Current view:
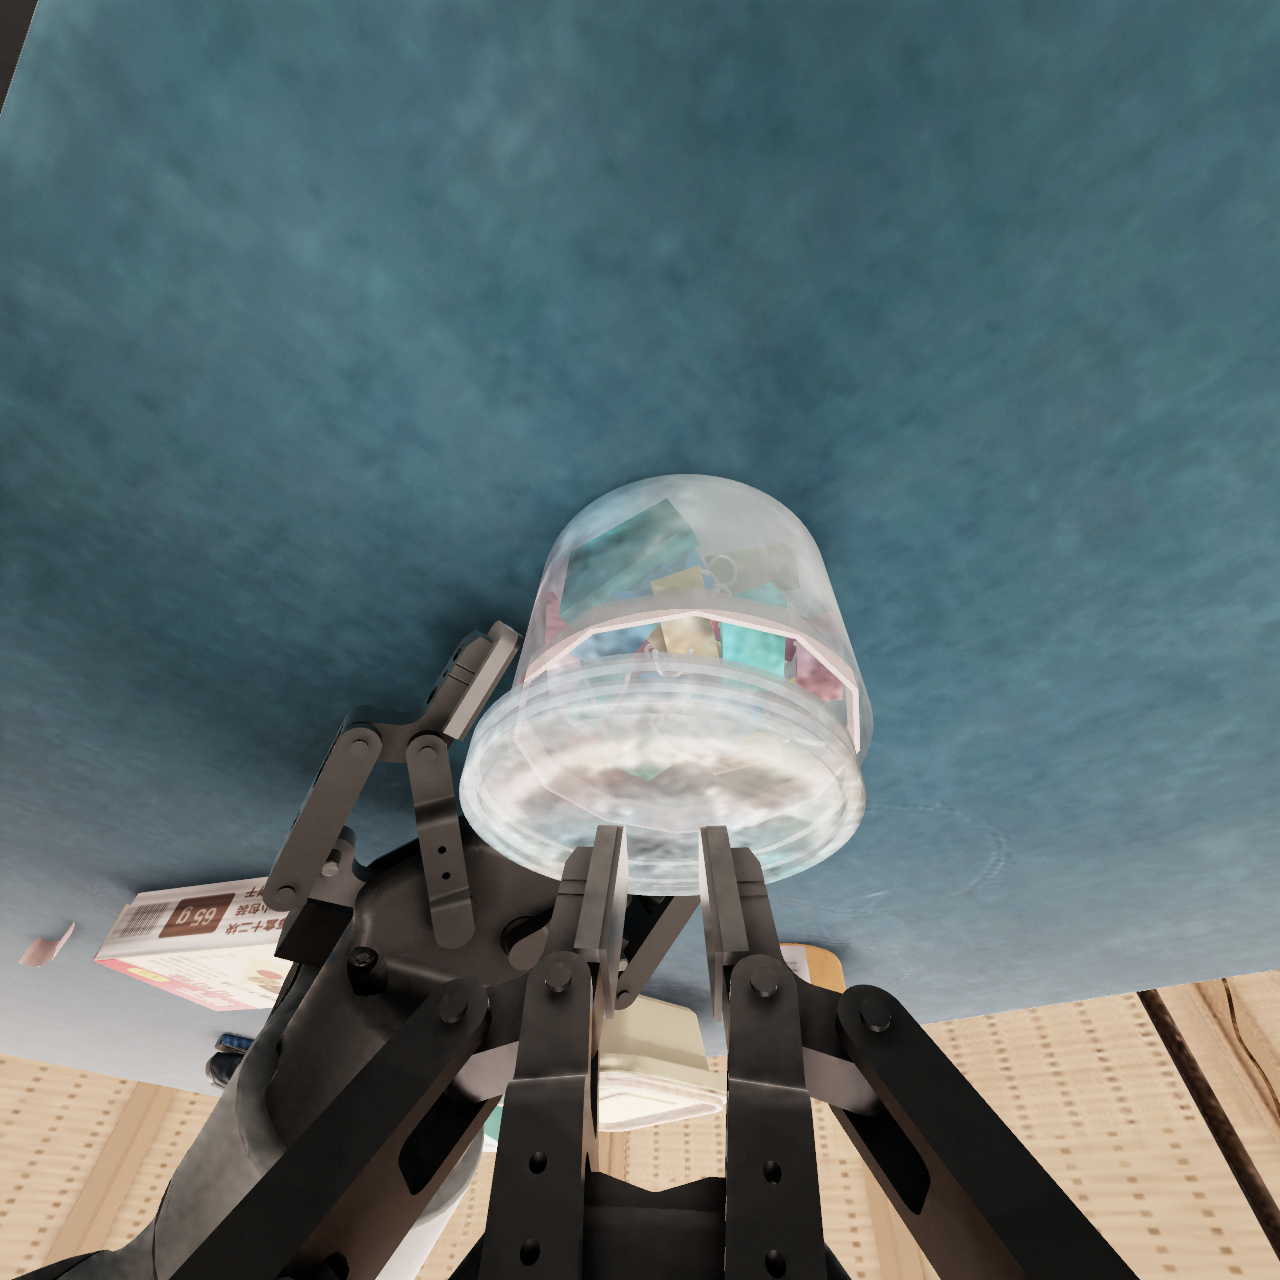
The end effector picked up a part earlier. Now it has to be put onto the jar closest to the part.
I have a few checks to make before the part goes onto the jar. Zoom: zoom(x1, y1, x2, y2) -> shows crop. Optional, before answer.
zoom(430, 340, 1160, 1070)
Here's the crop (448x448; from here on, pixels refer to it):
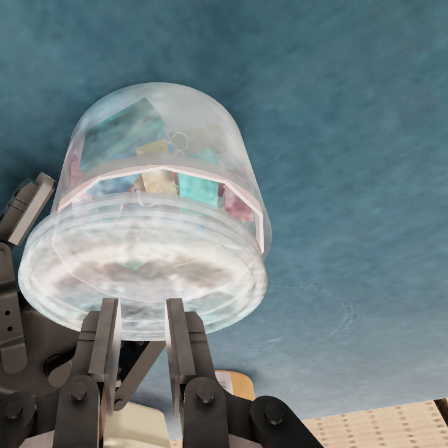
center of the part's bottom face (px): (141, 269)
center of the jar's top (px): (158, 247)
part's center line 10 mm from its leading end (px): (141, 290)
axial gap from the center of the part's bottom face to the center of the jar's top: 7 mm
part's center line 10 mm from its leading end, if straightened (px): (140, 289)
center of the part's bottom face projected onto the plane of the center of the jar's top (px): (141, 256)
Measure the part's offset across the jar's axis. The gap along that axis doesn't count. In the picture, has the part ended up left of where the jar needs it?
Yes
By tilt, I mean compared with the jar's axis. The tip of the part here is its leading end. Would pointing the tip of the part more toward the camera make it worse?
Yes
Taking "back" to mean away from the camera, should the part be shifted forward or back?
forward
